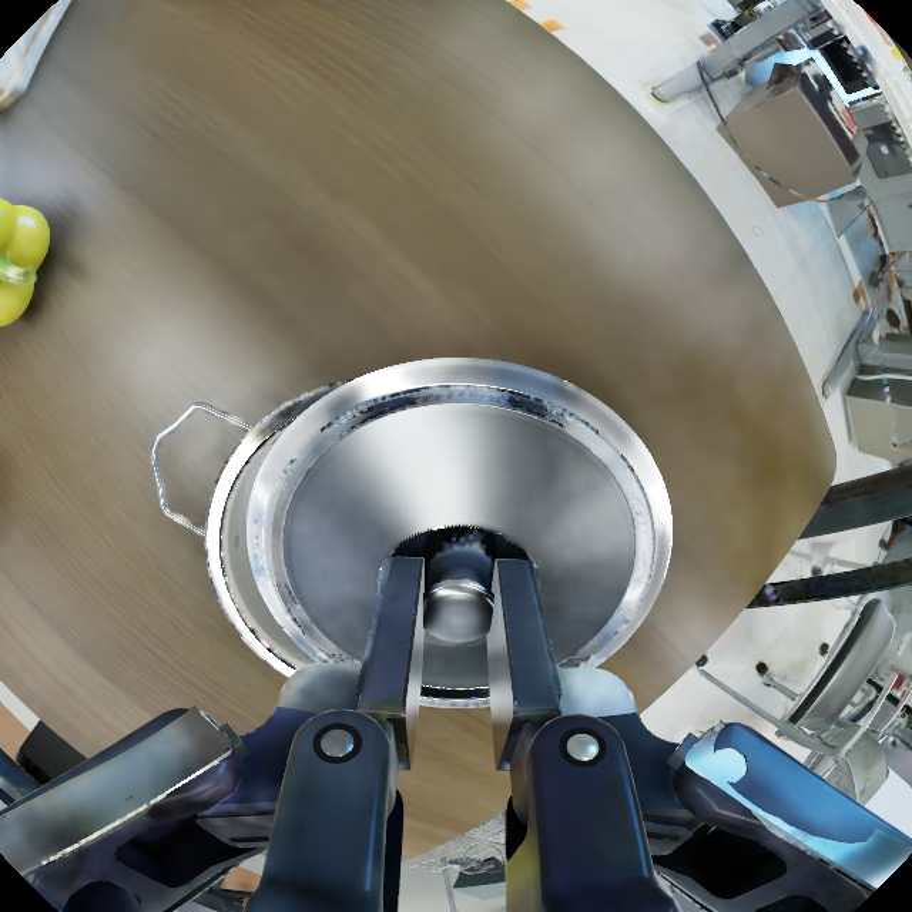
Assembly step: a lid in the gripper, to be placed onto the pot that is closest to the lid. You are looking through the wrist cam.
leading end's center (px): (458, 580)
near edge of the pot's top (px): (353, 377)
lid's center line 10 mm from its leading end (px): (458, 611)
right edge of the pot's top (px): (567, 541)
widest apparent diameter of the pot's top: 363 px
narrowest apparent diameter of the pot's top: 327 px
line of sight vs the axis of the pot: 28.4 deg
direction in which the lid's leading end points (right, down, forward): [0.01, -0.38, 0.93]
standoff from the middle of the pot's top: 16.3 mm
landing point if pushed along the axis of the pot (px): (448, 550)
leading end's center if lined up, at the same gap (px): (385, 606)
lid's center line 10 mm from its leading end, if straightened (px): (467, 604)

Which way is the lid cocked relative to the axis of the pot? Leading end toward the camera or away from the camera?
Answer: toward

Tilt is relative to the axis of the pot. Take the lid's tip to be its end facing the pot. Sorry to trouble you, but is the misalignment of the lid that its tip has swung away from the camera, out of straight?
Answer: No

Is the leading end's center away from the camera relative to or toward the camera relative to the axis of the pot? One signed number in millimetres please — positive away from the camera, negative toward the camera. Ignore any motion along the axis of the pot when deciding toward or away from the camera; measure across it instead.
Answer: -3.9

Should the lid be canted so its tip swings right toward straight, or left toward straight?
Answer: Left

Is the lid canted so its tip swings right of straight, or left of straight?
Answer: Right
